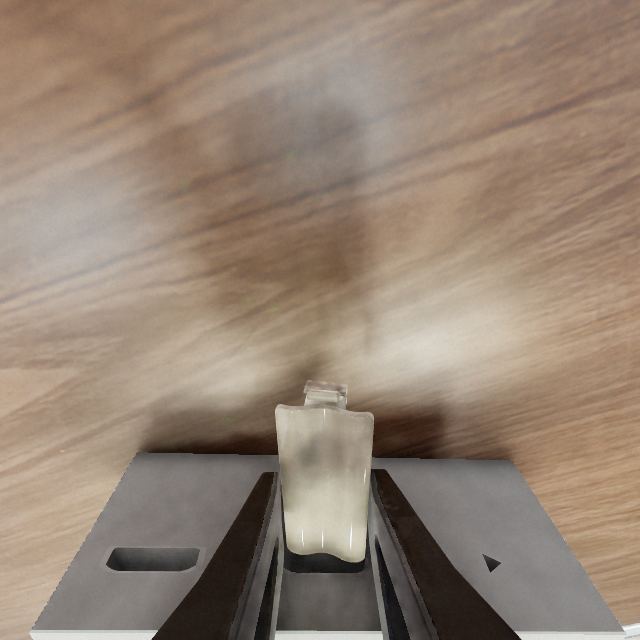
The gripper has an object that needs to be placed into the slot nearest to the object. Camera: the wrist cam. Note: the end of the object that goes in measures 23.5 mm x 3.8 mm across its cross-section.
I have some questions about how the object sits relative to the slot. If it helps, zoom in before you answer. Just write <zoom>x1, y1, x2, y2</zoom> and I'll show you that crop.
<zoom>130, 310, 460, 640</zoom>
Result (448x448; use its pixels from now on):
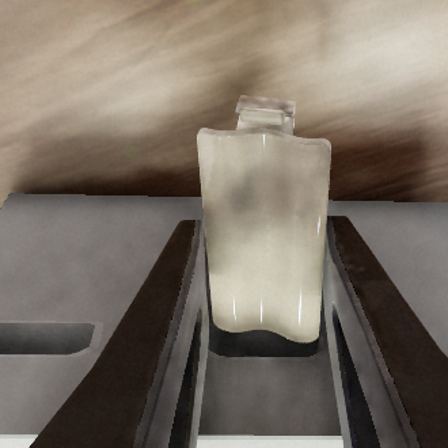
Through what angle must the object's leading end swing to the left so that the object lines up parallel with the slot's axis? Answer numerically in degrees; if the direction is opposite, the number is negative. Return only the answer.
4
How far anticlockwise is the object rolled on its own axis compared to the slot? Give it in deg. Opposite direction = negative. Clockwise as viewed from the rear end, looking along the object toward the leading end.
-10
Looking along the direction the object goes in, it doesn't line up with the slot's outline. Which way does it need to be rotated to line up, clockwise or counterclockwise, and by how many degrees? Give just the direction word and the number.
counterclockwise 10
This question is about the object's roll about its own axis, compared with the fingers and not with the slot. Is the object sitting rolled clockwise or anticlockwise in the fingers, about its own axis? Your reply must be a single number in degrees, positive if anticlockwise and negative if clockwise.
-10
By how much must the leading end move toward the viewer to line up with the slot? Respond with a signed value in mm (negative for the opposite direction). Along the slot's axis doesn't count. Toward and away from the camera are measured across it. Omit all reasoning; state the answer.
0
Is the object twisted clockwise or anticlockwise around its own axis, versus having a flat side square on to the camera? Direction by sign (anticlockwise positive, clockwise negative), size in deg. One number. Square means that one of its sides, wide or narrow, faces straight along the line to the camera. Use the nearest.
-9
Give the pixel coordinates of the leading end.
[265, 333]
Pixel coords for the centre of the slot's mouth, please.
[265, 340]
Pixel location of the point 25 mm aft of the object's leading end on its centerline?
[264, 257]
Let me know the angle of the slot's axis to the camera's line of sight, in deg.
30°
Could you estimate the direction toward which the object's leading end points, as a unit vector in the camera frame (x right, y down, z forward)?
[0.01, 0.90, 0.43]
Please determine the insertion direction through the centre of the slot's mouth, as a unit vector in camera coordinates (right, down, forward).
[-0.05, 0.90, 0.42]
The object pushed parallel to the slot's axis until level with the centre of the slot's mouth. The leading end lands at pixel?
[264, 340]
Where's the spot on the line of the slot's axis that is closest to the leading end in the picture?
[265, 333]
